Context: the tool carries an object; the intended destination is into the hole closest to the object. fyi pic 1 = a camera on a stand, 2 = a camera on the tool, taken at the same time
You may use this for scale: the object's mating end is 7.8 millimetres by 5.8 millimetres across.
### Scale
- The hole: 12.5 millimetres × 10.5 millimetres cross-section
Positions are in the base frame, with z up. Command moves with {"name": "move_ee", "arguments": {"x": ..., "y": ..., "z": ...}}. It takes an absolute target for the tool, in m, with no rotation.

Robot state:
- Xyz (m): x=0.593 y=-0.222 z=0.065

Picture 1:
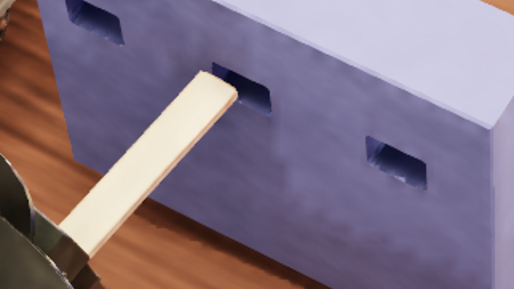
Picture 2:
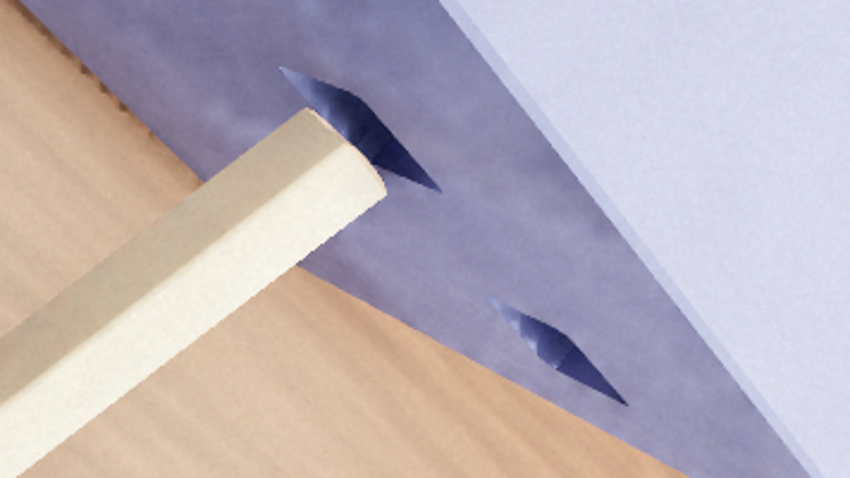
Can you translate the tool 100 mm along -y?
{"name": "move_ee", "arguments": {"x": 0.593, "y": -0.322, "z": 0.065}}
